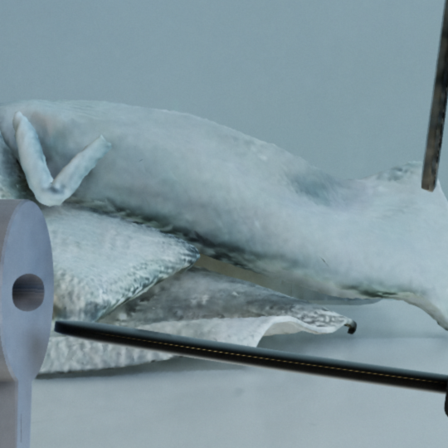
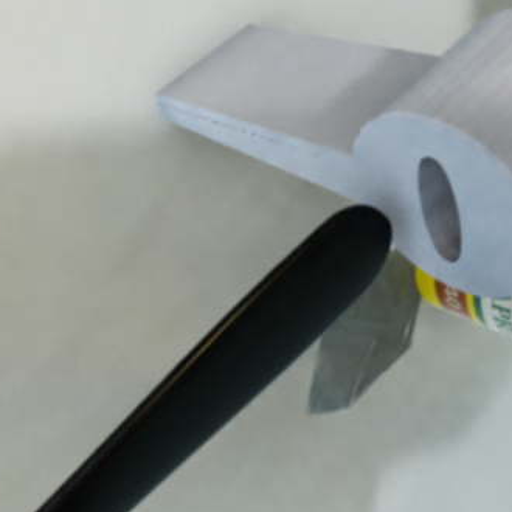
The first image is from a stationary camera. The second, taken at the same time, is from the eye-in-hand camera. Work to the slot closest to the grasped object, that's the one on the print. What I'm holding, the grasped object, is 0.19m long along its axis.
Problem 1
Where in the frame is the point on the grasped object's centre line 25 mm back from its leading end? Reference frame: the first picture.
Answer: x=176, y=343
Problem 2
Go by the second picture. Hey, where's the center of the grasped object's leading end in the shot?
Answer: x=386, y=221
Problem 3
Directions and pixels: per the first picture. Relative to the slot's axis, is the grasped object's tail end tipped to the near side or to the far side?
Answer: Far side
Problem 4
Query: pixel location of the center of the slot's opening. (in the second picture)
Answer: x=440, y=212
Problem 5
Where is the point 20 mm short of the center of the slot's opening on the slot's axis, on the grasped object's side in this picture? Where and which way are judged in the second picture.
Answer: x=363, y=292
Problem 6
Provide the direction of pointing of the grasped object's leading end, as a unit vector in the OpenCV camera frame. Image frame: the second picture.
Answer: [0.71, -0.67, 0.24]
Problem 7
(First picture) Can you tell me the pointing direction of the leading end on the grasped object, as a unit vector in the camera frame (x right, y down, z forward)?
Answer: [-0.98, -0.14, 0.11]
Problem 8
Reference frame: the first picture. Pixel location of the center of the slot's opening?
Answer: x=28, y=292
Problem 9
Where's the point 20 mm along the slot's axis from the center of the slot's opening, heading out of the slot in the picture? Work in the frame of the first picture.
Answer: x=124, y=294
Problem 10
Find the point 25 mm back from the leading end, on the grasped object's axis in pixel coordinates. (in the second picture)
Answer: x=278, y=324
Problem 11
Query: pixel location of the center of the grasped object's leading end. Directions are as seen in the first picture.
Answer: x=55, y=325
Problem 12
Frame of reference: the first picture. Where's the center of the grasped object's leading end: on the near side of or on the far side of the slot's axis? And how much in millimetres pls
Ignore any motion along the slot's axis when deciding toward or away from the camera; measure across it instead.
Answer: 0 mm
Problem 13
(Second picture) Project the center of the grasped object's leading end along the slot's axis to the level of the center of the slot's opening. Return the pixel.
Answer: x=407, y=200
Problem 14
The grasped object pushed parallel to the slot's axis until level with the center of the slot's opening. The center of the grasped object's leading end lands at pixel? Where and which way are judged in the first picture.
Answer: x=27, y=325
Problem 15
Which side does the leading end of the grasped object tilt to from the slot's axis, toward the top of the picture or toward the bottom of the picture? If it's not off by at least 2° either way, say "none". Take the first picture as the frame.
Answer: Up
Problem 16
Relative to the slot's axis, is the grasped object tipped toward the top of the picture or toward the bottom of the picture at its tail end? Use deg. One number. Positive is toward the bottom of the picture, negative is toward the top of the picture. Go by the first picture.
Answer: 7
